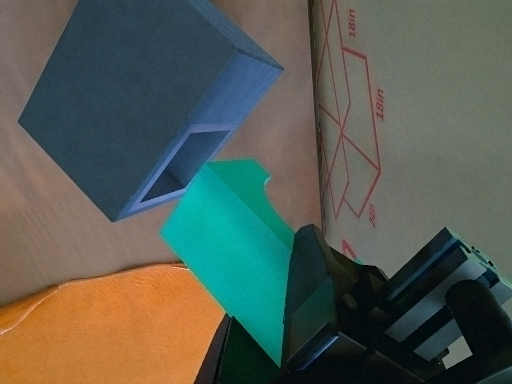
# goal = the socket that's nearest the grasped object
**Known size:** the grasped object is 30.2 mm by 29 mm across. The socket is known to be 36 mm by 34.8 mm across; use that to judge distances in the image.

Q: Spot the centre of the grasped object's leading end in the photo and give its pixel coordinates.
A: [207, 193]
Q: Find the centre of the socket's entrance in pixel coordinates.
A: [187, 164]
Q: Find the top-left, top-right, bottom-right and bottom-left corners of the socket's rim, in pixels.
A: [190, 133], [230, 130], [185, 187], [139, 203]
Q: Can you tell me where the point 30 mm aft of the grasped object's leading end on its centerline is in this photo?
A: [268, 257]
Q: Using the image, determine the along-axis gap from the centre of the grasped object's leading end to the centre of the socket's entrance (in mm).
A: 20.0 mm
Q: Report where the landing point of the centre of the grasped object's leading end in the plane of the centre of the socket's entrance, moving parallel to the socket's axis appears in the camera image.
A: [167, 153]
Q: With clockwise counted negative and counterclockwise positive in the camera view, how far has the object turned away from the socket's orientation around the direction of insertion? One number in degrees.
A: +4°
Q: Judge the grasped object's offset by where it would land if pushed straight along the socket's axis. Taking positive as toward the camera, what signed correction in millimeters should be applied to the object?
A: -24.8 mm
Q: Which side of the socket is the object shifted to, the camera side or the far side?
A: The camera side, 24.8 mm.
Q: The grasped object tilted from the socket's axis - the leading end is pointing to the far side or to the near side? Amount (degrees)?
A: Far side, 10 deg
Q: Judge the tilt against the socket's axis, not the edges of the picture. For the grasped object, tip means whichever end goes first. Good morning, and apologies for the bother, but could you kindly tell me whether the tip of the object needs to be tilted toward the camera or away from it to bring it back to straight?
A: Toward
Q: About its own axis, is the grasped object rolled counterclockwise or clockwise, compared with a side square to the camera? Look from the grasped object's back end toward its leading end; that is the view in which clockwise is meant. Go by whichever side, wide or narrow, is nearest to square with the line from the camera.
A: Counterclockwise
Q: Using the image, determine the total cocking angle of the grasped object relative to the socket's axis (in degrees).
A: 10 deg
